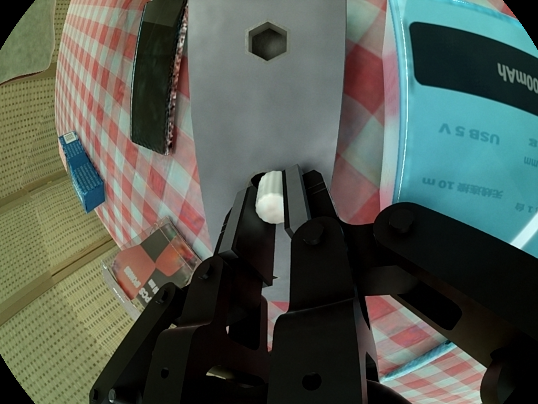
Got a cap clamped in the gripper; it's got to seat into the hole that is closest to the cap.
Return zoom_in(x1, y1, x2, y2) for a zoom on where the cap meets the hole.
zoom_in(240, 130, 340, 230)
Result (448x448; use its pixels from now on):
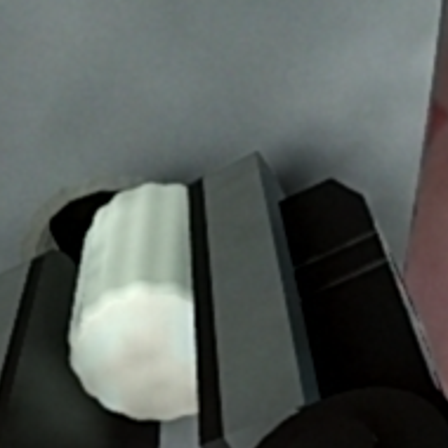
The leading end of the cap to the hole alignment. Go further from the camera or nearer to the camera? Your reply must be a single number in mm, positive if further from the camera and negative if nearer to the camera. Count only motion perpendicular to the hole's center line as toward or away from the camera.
4
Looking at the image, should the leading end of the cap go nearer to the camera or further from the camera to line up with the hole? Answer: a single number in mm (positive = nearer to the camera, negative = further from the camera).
-4
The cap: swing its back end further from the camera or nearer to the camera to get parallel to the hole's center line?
nearer
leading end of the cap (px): (162, 247)
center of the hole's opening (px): (117, 265)
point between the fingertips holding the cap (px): (172, 332)
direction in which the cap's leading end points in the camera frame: [0.06, -0.57, 0.82]
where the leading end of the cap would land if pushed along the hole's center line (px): (162, 235)
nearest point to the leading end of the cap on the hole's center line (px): (115, 277)
